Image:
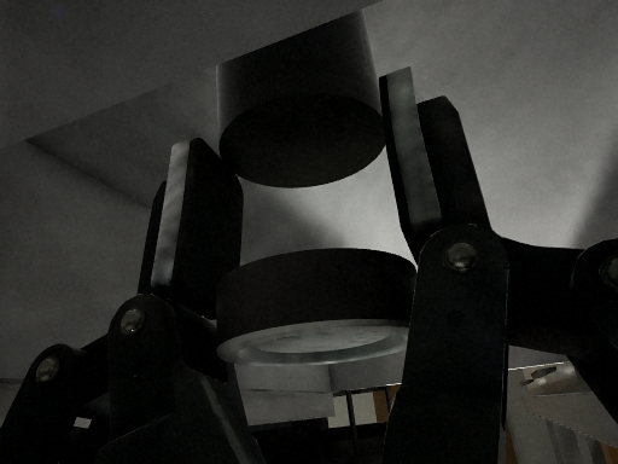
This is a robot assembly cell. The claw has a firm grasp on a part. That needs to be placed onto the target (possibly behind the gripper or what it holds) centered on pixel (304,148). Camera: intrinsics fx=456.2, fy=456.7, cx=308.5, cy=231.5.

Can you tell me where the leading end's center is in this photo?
(316, 285)
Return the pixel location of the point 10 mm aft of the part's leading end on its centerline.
(321, 334)
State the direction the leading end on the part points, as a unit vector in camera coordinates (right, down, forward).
[-0.08, -0.91, 0.41]
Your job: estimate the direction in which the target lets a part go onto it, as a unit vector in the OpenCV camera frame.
[-0.10, -0.92, 0.38]
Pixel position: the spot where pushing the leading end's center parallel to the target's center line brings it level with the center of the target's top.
(300, 141)
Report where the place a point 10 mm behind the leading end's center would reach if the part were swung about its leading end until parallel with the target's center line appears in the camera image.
(322, 334)
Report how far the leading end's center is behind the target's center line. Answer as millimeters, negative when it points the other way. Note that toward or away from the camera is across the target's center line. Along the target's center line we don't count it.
-3.3
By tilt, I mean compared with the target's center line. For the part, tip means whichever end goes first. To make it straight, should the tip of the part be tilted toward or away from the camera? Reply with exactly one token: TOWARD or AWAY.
TOWARD
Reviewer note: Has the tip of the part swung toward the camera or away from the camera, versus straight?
The tip has swung 2° away from the camera.
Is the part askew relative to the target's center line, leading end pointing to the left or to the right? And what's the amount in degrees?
right, 1°
